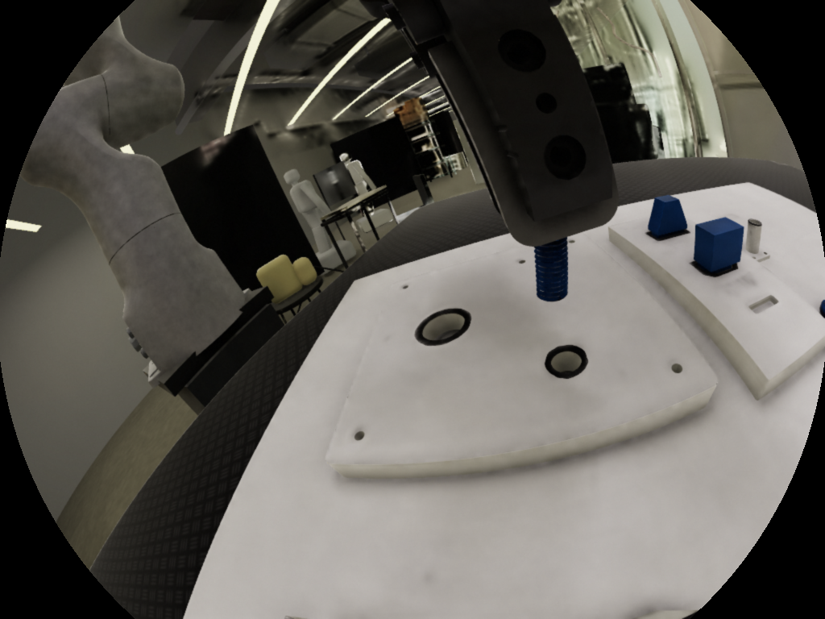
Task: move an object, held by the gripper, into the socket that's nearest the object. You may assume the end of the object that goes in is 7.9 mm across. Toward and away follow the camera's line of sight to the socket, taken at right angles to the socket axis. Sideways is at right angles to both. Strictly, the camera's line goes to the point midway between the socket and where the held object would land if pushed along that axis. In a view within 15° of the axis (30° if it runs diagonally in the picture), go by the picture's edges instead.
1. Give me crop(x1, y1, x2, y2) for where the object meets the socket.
crop(450, 180, 660, 390)
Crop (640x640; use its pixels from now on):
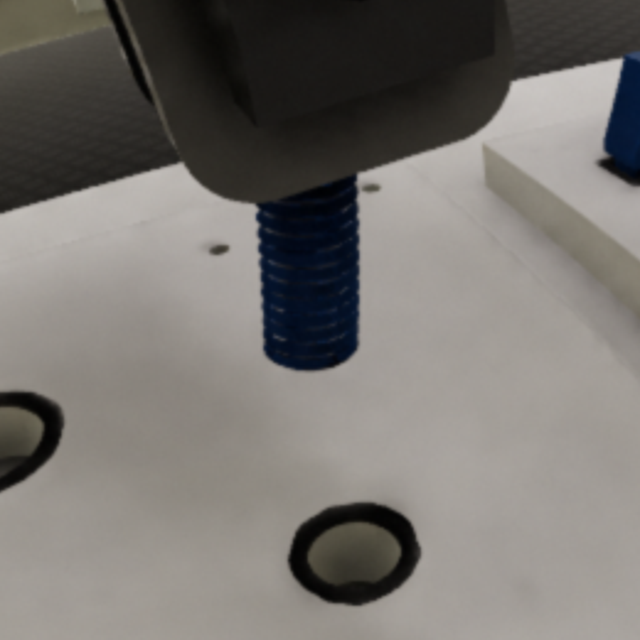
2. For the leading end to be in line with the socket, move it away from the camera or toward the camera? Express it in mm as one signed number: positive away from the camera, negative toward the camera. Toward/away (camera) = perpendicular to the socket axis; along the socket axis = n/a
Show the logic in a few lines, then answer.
Leading end at (310, 345), socket at (354, 550)
Gap along the axis ≈ 20.7 mm
Pushed straight in, it lands at (330, 530)
Its miss has a component of 22.1 px away from the camera
Scale that way ≈ 7.63 px/mm
Offset = 22.1 / 7.63 = 2.9 mm
Answer: -2.9
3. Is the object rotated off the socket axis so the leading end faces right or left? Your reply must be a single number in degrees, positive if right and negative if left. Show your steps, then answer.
Leading end at (310, 345)
10 mm back along its center line: (308, 231)
If it were straight, that would be at (293, 233)
The difference has a component of 15.2 px right
At about 12.93 px/mm, that's 15.2 / 12.93 = 1.2 mm
Its top leans asin(1.2 / 10) = 7° that way, so its leading end points left
Answer: -7
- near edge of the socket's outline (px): (356, 587)
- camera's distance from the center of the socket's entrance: 8.4 cm
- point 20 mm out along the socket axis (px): (340, 369)
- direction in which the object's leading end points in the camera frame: [0.26, 0.82, 0.51]
